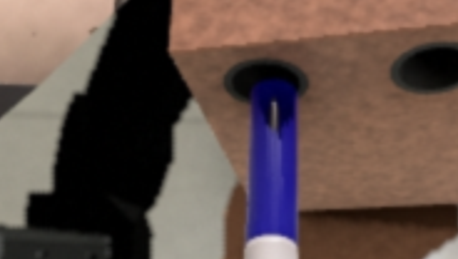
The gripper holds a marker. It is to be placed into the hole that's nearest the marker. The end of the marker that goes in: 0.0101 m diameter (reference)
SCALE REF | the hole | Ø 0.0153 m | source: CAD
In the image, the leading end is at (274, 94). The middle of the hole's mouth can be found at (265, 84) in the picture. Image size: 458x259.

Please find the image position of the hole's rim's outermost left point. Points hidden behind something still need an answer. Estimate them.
(231, 82)
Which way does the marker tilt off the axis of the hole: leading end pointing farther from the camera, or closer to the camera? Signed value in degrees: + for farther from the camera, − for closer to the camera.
11
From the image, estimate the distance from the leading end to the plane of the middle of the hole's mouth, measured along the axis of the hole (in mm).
3.9 mm
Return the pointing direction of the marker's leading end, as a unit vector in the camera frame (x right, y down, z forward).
[0.02, -0.91, 0.42]
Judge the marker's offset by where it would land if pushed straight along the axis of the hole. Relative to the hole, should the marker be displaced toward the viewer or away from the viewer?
Away from the viewer
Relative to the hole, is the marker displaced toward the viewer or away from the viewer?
Toward the viewer
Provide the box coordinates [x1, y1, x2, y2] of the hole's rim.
[231, 63, 300, 102]
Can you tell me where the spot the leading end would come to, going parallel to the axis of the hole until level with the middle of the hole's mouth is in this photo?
(274, 78)
